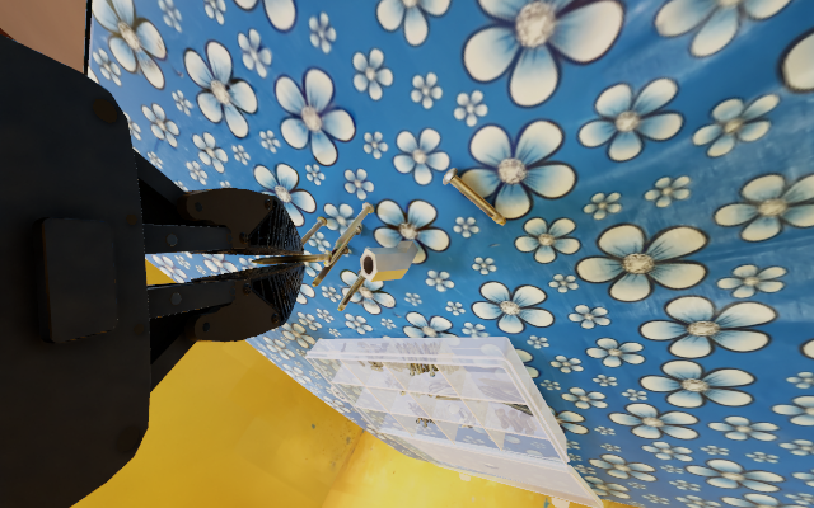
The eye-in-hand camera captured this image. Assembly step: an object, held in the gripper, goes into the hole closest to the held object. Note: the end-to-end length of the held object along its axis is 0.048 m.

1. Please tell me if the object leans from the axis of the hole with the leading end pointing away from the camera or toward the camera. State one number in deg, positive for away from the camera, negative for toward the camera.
-4

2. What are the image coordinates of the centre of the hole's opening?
[368, 265]

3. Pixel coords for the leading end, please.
[331, 256]

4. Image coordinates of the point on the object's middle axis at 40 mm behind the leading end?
[265, 260]

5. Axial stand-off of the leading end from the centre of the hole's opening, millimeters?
27.0 mm

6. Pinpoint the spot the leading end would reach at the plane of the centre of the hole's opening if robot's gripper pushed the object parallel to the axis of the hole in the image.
[366, 255]
